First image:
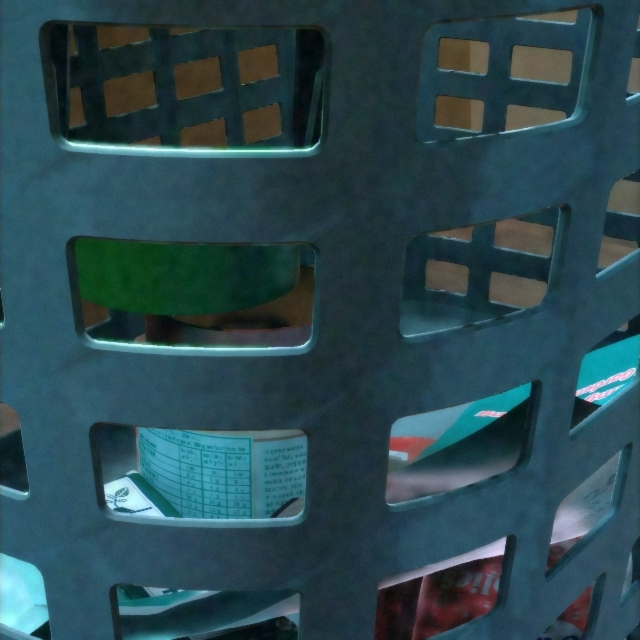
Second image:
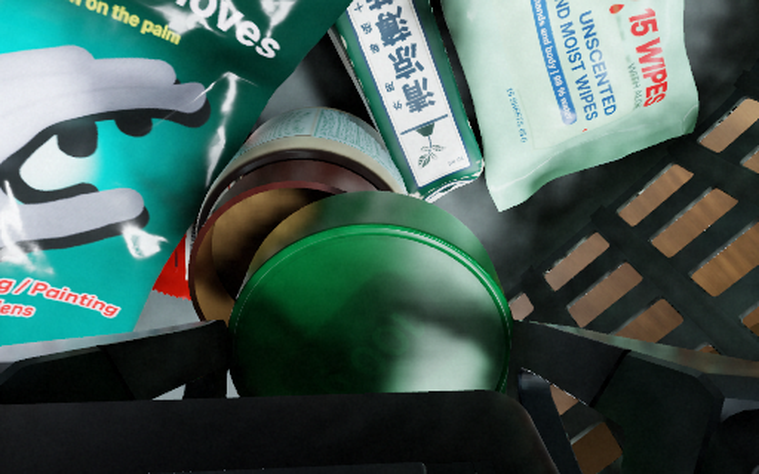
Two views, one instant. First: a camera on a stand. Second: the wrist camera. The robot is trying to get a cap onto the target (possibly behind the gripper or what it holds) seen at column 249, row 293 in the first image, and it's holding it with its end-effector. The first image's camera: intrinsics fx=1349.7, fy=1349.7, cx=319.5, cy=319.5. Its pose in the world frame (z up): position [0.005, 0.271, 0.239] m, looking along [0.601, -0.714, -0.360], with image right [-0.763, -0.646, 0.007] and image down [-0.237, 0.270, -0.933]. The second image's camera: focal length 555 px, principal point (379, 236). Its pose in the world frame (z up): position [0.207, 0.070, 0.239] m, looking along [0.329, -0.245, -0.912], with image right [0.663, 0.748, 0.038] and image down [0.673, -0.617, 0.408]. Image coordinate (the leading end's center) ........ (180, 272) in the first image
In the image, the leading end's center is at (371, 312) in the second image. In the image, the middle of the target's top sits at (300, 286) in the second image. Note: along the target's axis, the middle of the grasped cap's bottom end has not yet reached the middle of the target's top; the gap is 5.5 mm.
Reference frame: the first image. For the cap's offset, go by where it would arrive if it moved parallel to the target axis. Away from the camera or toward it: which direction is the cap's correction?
Toward the camera.
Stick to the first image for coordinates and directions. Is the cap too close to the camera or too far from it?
Too far
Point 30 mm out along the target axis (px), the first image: (247, 190)
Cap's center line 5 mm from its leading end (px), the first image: (180, 255)
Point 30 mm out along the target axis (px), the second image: (287, 354)
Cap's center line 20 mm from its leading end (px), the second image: (371, 357)
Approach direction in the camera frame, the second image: [-0.04, -0.41, 0.91]
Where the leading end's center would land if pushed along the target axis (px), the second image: (371, 301)
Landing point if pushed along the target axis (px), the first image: (181, 290)
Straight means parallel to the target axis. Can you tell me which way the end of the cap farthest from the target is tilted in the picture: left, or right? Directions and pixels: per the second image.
Left
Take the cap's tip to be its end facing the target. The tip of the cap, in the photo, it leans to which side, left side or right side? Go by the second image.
right
